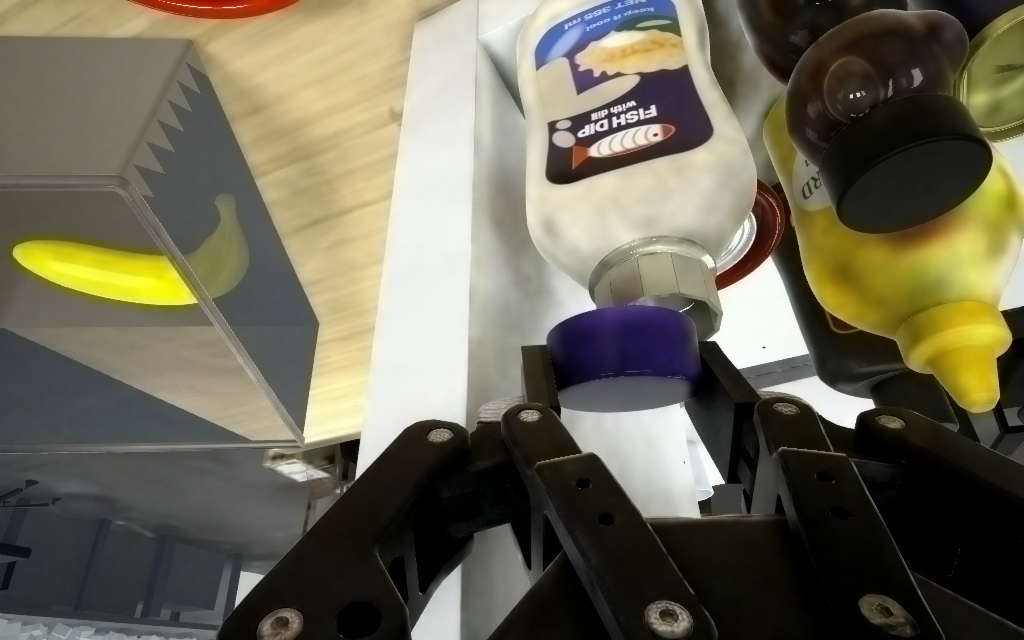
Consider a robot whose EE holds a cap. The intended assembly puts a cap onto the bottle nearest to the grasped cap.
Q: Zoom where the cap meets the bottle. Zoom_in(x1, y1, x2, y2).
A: zoom_in(360, 130, 790, 560)
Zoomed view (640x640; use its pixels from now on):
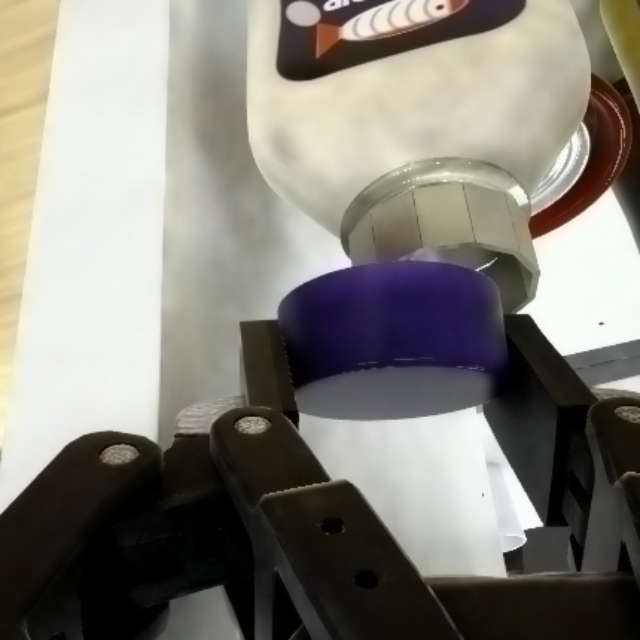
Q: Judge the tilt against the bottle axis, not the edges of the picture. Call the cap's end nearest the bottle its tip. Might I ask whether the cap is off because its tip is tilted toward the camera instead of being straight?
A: Yes
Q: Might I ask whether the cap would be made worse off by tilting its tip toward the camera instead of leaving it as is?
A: Yes
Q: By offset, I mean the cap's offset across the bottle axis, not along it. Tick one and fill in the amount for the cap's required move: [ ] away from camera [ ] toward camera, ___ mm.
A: Away from camera, 13.9 mm
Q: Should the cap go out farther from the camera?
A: Yes
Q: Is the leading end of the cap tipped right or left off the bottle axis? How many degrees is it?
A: Right, 3°
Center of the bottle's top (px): x=446, y=296
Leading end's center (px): x=384, y=302
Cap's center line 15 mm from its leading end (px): x=392, y=382
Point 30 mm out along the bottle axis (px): x=472, y=436
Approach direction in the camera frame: [-0.02, -0.84, 0.55]
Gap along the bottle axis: 0.0077 m
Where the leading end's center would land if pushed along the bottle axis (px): x=379, y=268
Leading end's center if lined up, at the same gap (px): x=452, y=329
